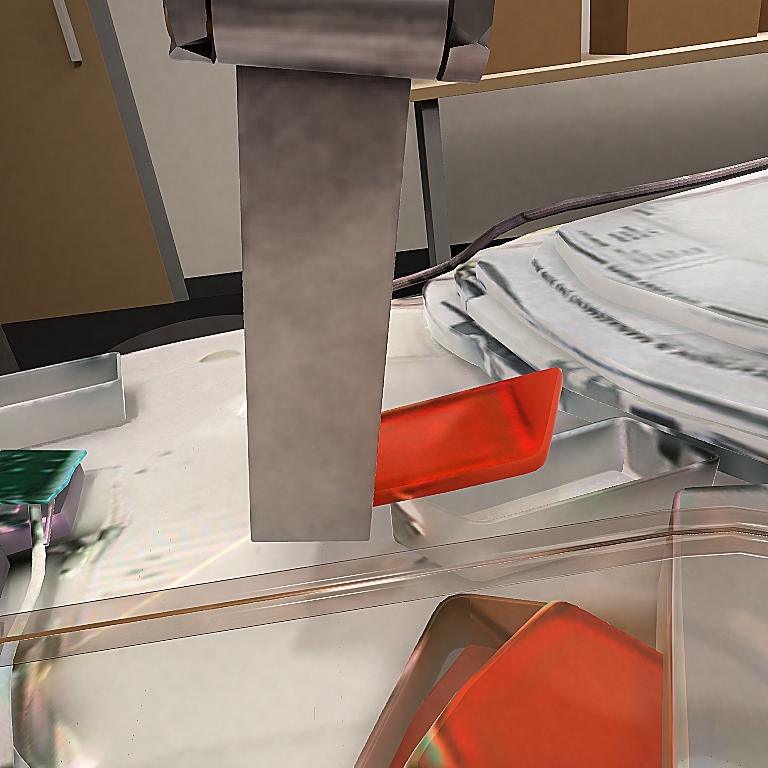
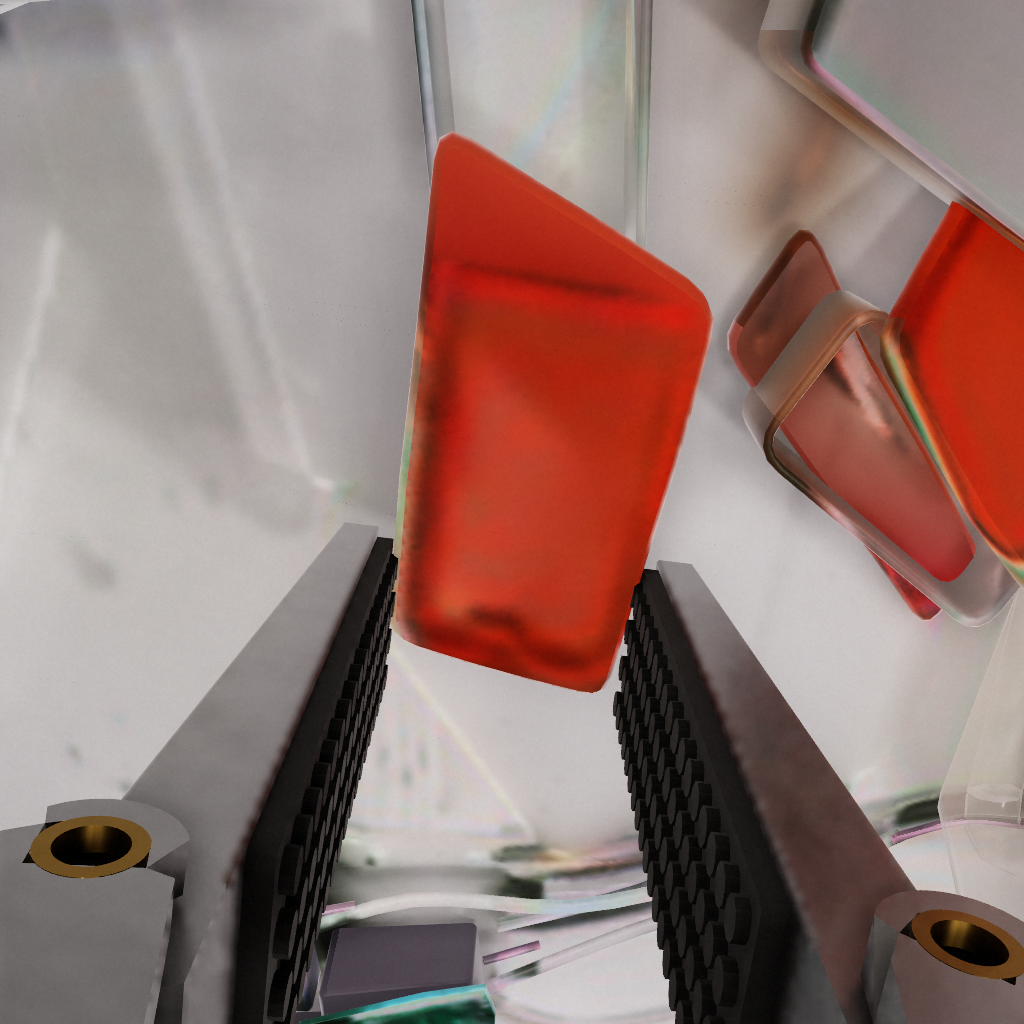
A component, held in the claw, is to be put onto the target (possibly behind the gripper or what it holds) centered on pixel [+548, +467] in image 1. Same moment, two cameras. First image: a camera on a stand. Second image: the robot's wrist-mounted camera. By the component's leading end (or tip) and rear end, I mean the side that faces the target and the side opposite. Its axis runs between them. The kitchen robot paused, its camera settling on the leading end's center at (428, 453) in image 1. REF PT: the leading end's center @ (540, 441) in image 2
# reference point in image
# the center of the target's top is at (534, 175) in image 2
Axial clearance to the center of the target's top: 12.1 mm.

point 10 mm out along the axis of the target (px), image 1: (547, 430)
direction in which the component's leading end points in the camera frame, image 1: [0.24, 0.85, 0.47]
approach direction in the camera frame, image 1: [0.13, 0.88, 0.46]
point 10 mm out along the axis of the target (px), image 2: (532, 192)
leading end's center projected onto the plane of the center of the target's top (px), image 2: (541, 404)
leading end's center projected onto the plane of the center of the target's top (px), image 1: (433, 498)
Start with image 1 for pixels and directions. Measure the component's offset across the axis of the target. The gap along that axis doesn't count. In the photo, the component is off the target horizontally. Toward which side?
The left side
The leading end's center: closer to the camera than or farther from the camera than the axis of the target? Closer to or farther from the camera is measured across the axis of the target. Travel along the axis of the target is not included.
closer
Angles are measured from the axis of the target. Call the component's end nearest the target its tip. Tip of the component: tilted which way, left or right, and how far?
6° to the right
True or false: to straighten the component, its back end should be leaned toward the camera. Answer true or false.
false
